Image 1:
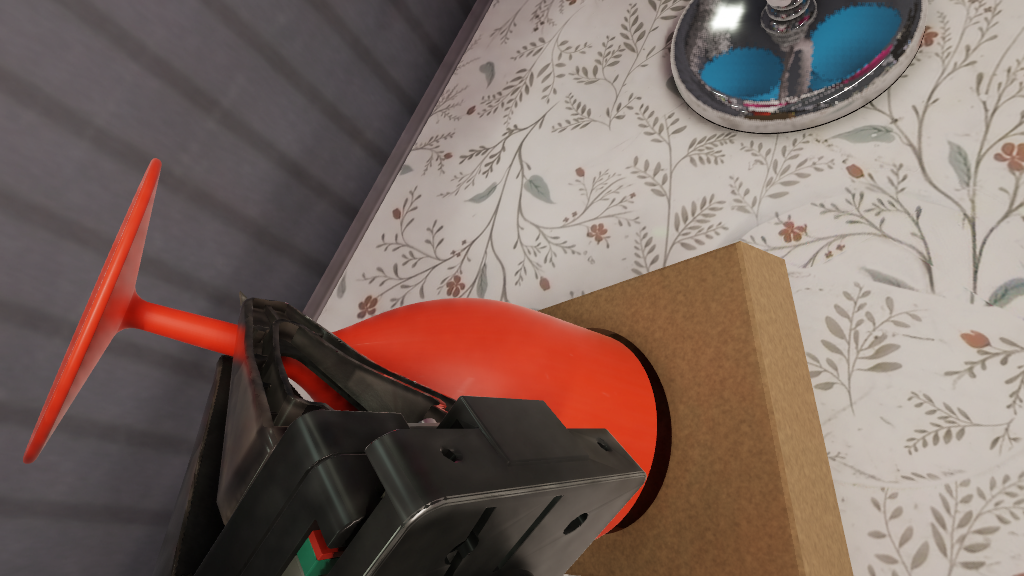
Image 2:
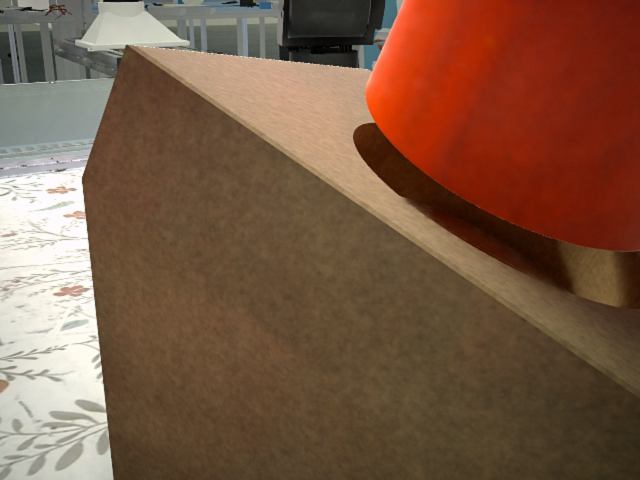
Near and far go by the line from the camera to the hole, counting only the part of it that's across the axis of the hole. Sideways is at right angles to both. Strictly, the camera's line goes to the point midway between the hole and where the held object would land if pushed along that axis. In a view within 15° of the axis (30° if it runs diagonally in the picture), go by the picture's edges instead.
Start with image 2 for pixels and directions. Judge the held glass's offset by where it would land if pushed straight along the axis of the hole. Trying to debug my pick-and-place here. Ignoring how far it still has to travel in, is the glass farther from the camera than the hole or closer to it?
Farther
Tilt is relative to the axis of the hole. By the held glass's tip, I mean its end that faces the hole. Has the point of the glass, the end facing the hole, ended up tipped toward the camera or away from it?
Away from it
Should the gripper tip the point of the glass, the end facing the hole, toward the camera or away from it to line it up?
Toward the camera
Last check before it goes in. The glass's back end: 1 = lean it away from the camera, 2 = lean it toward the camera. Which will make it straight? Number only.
1
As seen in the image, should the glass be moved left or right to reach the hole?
Right
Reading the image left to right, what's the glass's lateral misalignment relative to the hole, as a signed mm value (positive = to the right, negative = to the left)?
-4 mm
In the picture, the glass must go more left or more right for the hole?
More right
